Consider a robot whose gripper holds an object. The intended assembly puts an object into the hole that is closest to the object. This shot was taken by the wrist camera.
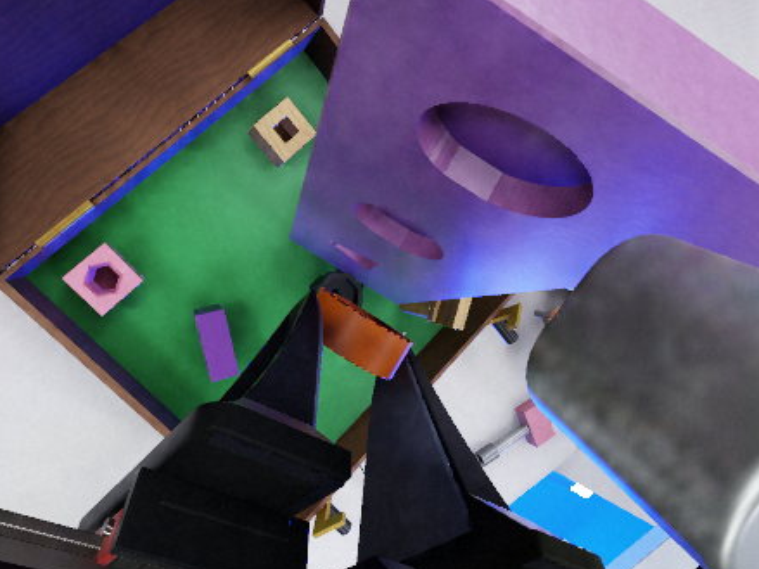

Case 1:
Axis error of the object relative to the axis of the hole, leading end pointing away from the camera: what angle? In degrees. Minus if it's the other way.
-9

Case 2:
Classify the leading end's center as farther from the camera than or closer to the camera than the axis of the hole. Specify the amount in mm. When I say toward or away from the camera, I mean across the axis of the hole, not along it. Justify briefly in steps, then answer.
Leading end at (367, 314), hole at (397, 232)
Gap along the axis ≈ 30.4 mm
Pushed straight in, it lands at (414, 231)
Its miss has a component of 9.2 px closer to the camera
Scale that way ≈ 0.84 px/mm
Offset = 9.2 / 0.84 = 11.0 mm
Answer: 11.0 mm closer

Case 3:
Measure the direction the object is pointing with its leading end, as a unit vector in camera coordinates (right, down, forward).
[0.52, -0.85, -0.01]
